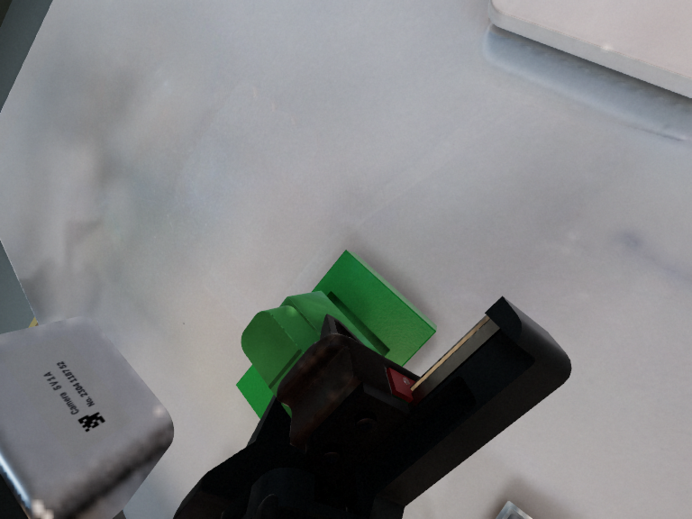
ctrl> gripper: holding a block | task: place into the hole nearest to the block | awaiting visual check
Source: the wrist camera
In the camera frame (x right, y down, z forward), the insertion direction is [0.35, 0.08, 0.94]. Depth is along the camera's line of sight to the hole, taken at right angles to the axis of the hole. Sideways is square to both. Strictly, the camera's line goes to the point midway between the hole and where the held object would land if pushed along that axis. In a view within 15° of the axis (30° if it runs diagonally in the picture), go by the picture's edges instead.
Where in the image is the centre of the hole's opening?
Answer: (346, 333)

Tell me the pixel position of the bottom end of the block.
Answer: (337, 338)

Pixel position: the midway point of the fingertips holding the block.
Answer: (322, 338)

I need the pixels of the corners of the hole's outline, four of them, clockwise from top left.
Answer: (330, 290), (390, 350), (362, 380), (306, 319)

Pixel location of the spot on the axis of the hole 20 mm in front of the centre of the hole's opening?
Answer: (336, 339)

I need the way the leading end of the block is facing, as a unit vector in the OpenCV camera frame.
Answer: [0.41, 0.02, 0.91]

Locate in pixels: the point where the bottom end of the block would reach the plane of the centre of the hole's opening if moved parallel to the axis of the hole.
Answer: (350, 331)

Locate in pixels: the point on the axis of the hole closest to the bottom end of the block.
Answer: (332, 341)

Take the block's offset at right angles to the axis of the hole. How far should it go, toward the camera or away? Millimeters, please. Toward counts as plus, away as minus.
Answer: -4.0 mm

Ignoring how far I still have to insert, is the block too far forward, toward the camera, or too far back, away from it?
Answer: It's too far forward.

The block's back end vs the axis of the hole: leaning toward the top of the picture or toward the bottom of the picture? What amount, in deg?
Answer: down, 1 degree

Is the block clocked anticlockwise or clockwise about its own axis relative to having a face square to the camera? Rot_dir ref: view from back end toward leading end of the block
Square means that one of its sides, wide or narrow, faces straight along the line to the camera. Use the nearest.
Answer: anticlockwise

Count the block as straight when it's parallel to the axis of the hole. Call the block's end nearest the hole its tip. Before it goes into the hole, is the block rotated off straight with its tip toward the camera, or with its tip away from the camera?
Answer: It's rotated with its tip toward the camera.

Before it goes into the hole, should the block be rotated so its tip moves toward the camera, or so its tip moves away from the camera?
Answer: It should be rotated so its tip moves away from the camera.
